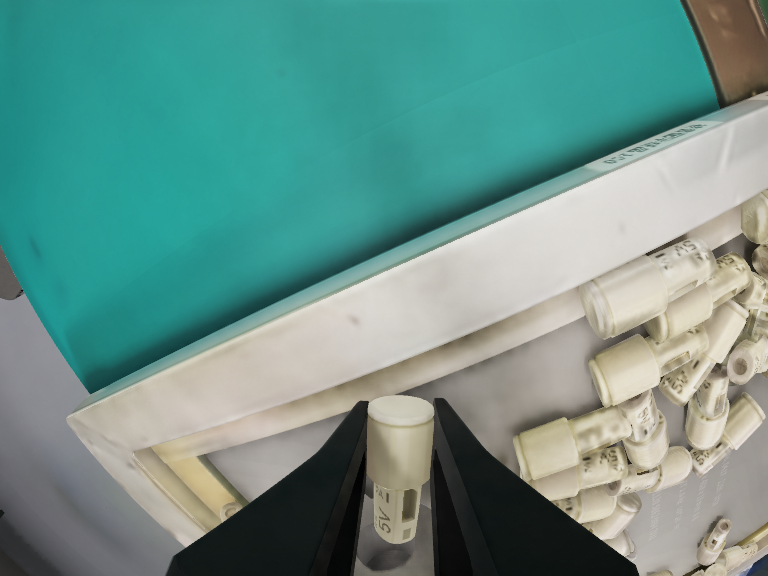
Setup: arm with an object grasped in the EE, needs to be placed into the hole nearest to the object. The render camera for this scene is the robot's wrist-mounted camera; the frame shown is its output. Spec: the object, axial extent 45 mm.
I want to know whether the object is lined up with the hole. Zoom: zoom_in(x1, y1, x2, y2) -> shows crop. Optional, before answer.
zoom_in(280, 336, 520, 576)
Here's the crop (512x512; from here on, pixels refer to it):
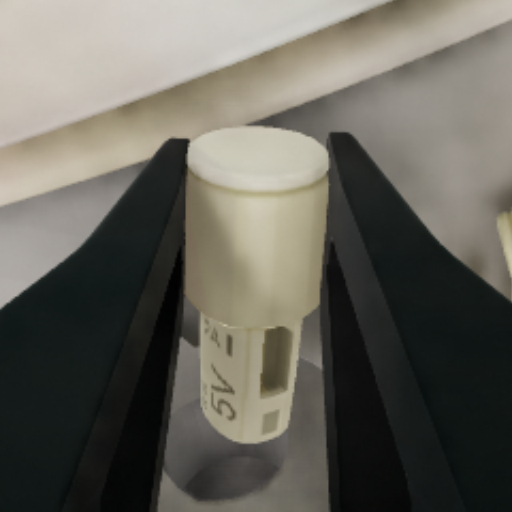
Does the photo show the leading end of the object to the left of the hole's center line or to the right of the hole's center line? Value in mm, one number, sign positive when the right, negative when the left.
+5
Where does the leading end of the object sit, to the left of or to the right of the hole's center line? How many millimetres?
right, 5 mm
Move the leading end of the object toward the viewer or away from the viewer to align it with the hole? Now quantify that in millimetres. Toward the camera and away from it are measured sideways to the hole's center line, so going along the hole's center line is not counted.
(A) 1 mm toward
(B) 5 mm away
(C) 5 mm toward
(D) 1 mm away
B
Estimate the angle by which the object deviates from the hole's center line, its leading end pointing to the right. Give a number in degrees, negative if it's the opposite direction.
-12
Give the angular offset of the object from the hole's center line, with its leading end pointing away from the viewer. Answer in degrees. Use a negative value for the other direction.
-15
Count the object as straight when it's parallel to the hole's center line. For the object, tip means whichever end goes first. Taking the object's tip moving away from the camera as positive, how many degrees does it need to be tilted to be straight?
15°
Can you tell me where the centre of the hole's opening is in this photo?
(219, 445)
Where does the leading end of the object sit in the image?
(244, 415)
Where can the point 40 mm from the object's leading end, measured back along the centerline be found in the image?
(256, 180)
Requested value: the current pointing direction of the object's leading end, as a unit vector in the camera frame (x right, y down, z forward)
[-0.03, 1.00, 0.07]
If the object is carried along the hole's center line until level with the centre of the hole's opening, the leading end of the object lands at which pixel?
(255, 462)
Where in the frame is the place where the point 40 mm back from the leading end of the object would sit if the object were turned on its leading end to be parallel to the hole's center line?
(204, 233)
